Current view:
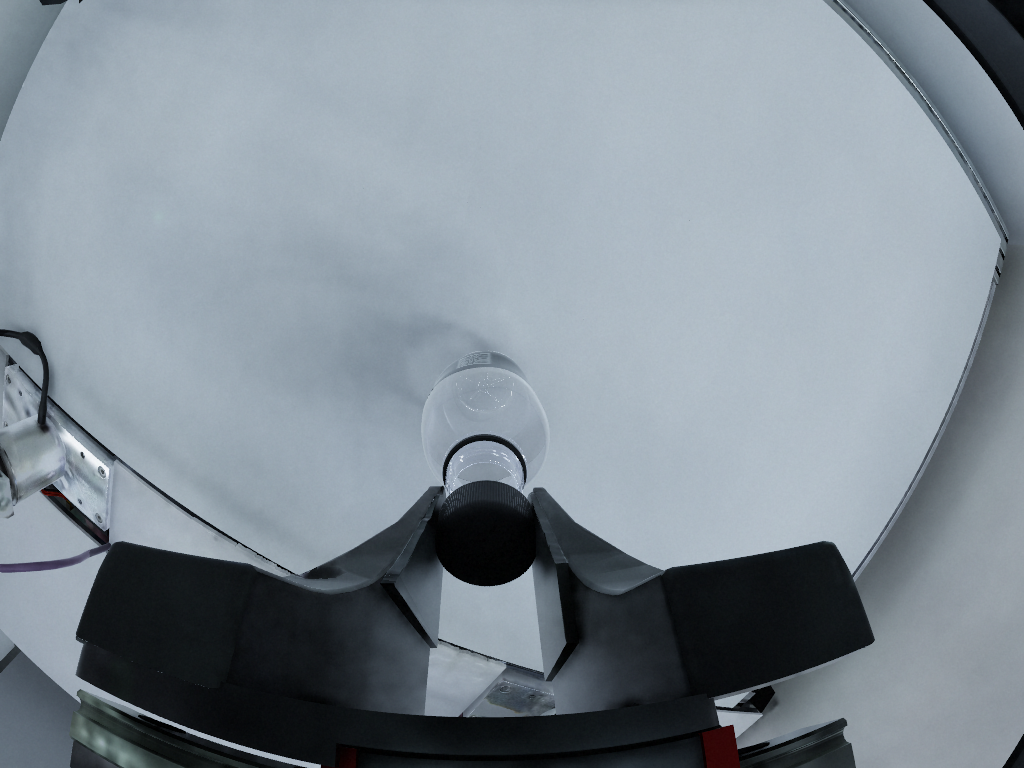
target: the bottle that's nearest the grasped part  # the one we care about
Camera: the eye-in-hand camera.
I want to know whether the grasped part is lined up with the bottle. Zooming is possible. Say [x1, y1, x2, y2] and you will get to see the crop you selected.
[380, 440, 550, 610]
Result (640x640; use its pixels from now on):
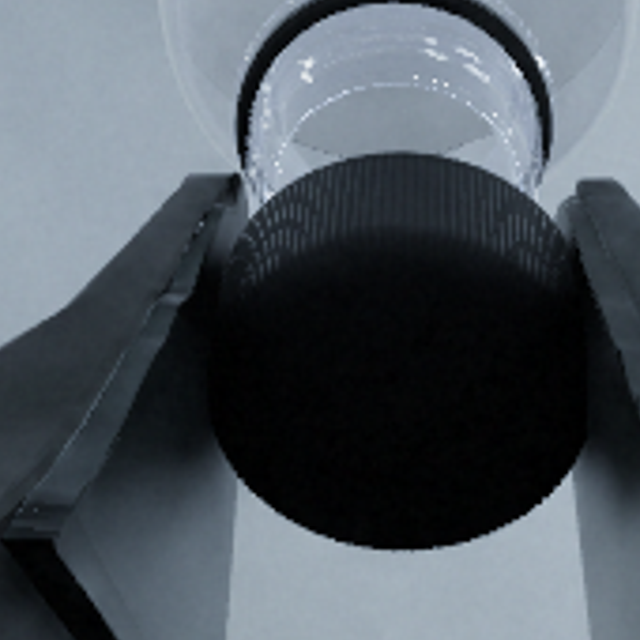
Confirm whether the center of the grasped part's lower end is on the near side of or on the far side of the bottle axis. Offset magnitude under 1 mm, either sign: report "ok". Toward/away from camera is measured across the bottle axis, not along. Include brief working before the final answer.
Leading end at [402, 313], bottle at [395, 199]
Gap along the axis ≈ 14.4 mm
Pushed straight on, it lands at [400, 231]
Its miss has a component of 31.6 px to the far side
Scale that way ≈ 9.84 px/mm
Offset = 31.6 / 9.84 = 3.2 mm
Answer: Far side
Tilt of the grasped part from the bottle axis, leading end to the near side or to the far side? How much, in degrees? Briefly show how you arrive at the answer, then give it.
Leading end at [402, 313]
10 mm back along its center line: [401, 379]
If it were straight, that would be at [403, 379]
The difference has a component of 0.1 px to the near side
At about 10.72 px/mm, that's 0.1 / 10.72 = 0.0 mm
Its tail end leans asin(0.0 / 10) = 0° that way
Answer: 0°
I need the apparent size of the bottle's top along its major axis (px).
279 px
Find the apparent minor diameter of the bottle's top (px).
244 px
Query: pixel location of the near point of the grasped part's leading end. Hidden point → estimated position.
[399, 150]
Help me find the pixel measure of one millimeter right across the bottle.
11.3
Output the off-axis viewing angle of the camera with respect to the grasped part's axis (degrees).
31°
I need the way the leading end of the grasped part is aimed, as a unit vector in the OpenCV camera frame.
[-0.04, -0.23, 0.97]
